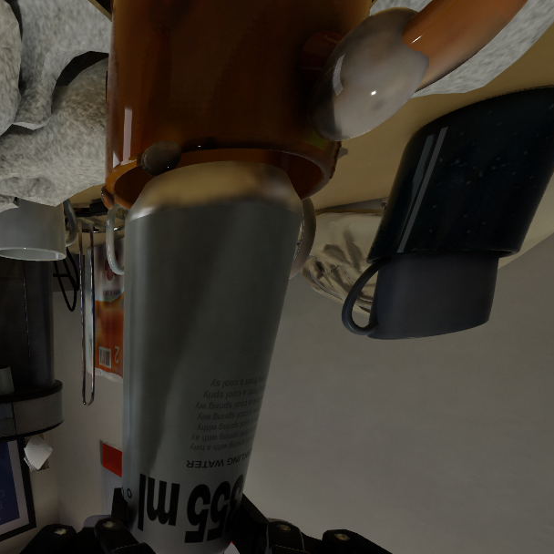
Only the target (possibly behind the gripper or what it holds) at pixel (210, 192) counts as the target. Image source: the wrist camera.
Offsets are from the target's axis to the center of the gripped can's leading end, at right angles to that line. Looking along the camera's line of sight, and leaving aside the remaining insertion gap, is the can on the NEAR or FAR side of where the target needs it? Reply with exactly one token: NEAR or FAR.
NEAR
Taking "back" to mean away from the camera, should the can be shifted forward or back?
back
